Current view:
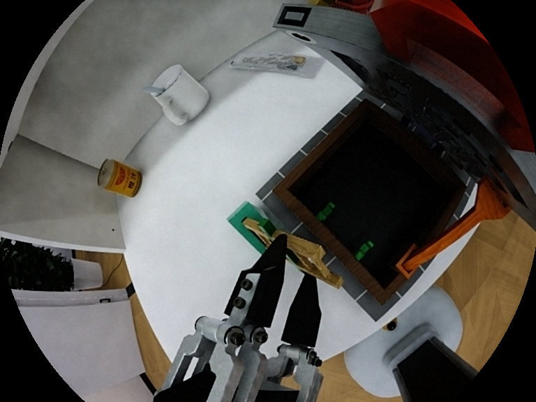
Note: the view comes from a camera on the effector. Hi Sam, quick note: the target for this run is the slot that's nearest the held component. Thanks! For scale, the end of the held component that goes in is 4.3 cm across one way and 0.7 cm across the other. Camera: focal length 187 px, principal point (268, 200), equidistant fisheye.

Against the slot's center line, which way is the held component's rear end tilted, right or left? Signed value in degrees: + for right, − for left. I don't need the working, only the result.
11

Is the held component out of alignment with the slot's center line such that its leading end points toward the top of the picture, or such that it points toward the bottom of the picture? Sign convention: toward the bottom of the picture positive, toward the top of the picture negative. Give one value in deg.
-2

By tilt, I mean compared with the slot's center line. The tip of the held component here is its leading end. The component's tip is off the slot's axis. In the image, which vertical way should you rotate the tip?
Down

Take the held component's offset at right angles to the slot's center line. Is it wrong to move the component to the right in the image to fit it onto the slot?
No

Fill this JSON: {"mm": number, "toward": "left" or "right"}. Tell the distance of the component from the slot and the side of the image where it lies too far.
{"mm": 3, "toward": "left"}

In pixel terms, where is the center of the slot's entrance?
(258, 233)

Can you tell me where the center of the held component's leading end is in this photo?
(258, 235)

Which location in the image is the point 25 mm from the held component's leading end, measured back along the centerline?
(272, 242)

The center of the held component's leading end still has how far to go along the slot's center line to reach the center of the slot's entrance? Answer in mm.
Can't tell exactly from this far: roughly 1 to 21 mm. A closer look would help.

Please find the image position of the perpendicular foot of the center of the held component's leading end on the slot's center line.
(261, 236)

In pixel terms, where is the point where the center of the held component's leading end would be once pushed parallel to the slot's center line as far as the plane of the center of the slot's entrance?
(255, 232)
